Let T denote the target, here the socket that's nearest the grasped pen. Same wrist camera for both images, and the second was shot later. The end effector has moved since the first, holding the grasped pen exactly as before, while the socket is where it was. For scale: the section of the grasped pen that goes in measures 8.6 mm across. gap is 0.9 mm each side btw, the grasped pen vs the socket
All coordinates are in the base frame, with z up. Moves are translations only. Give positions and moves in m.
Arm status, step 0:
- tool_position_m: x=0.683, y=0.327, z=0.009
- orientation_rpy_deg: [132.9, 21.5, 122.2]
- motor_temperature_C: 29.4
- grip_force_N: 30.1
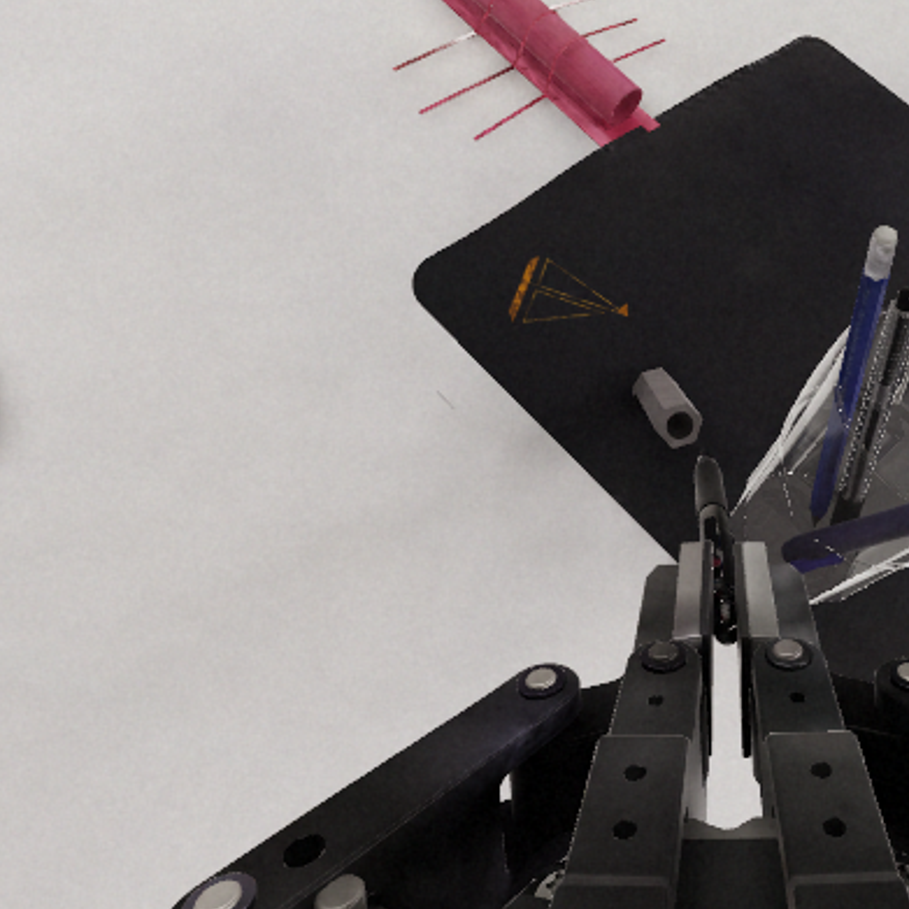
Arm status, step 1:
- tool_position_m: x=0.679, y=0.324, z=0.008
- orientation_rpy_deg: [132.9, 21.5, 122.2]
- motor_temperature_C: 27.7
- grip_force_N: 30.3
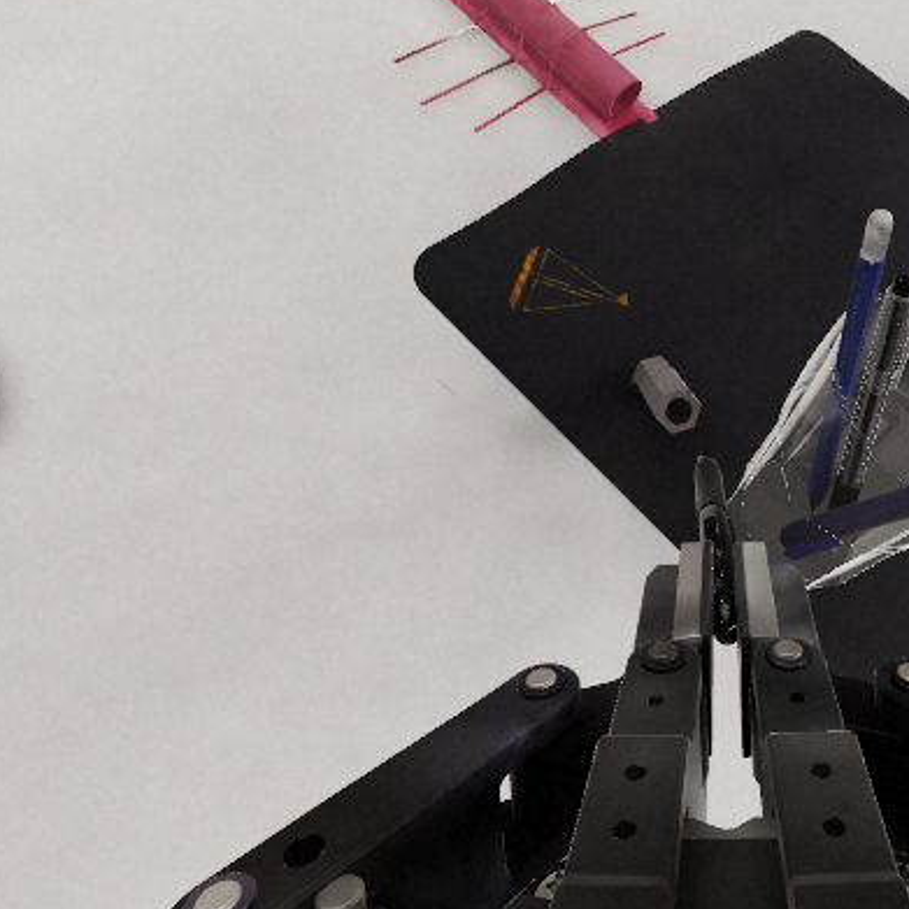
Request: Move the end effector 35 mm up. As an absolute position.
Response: x=0.679, y=0.324, z=0.043
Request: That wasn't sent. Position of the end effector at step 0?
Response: x=0.683, y=0.327, z=0.009
